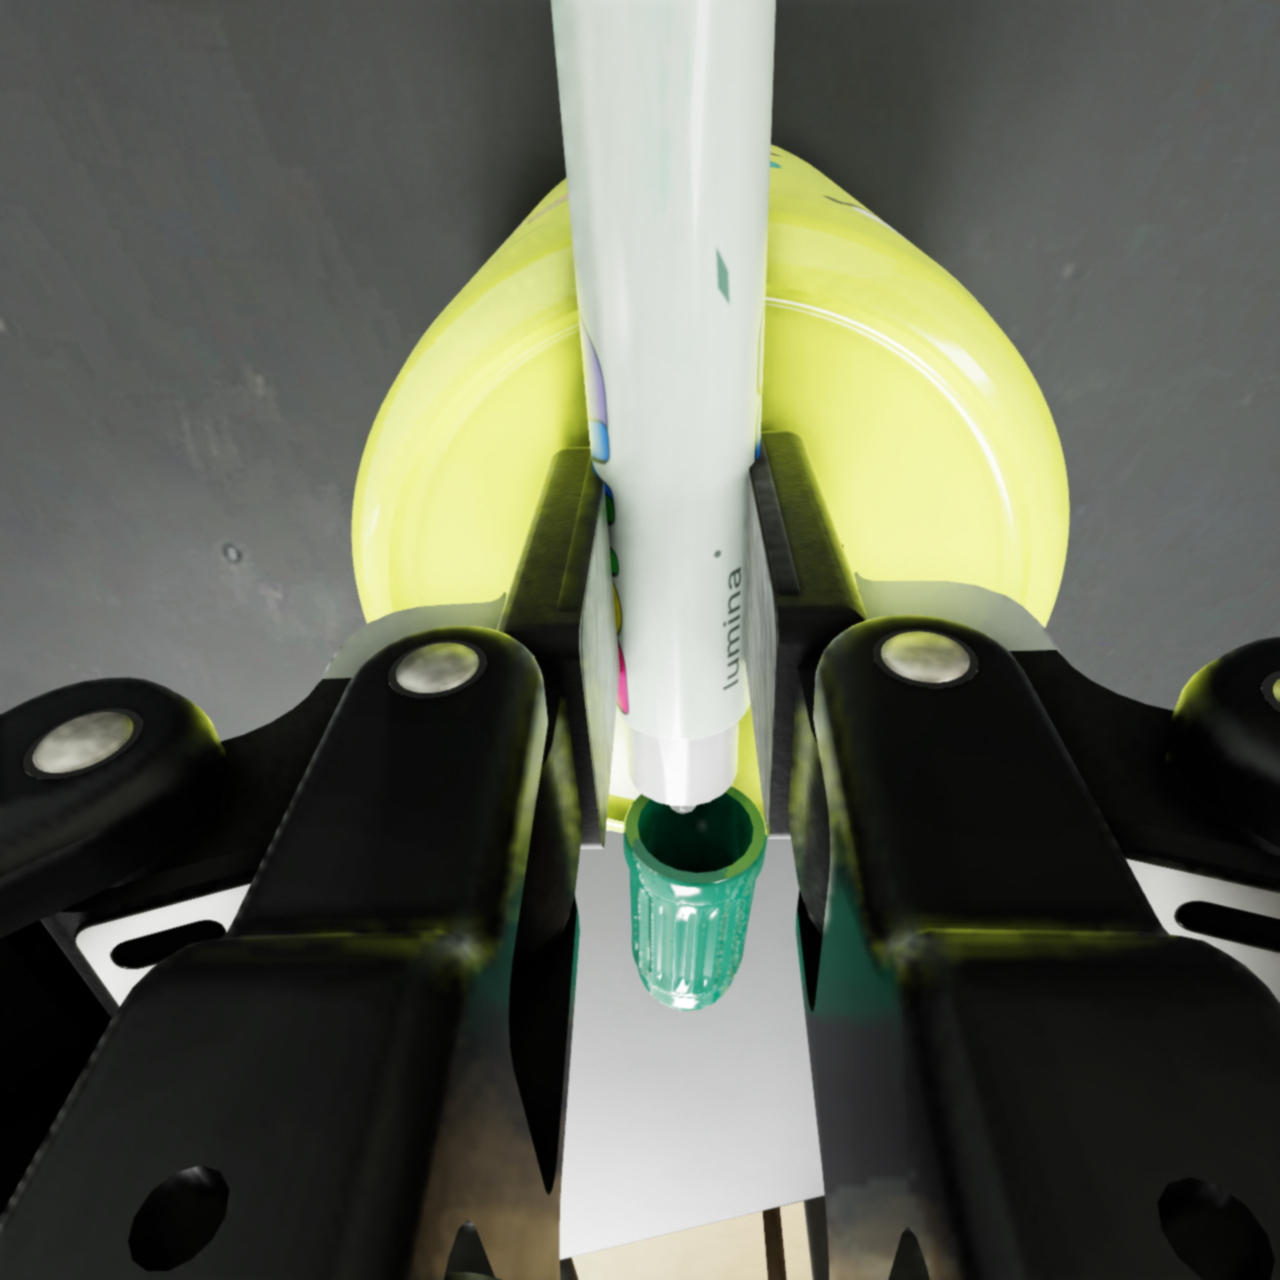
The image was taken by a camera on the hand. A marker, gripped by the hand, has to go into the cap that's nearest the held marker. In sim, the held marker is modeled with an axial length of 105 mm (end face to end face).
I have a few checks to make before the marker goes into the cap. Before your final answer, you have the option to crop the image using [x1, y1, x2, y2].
[470, 330, 1000, 860]
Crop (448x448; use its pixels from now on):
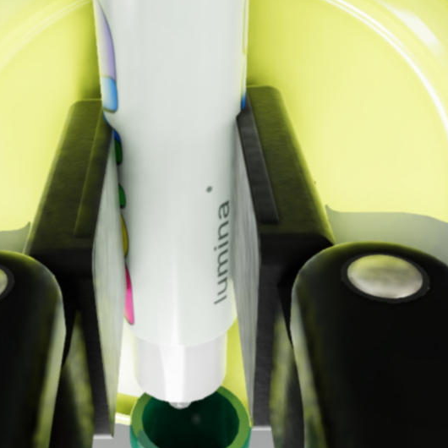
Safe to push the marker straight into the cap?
Not yet. Swing the marker's tail end 3 deg to the right, pivoting on its leading end. Move the marker 2 mm to the right and 2 mm nearer to the camera. Then guide it straight in.
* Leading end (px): x=180, y=404
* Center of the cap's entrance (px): x=190, y=419
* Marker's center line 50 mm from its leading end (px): x=171, y=94
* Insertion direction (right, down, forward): [-0.01, 0.82, 0.58]
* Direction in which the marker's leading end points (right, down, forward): [0.05, 0.82, 0.57]
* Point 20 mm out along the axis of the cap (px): x=197, y=318
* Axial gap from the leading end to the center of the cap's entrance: 1 mm
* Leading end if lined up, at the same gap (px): x=190, y=412
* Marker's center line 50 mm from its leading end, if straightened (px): x=196, y=93
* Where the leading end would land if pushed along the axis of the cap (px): x=180, y=411
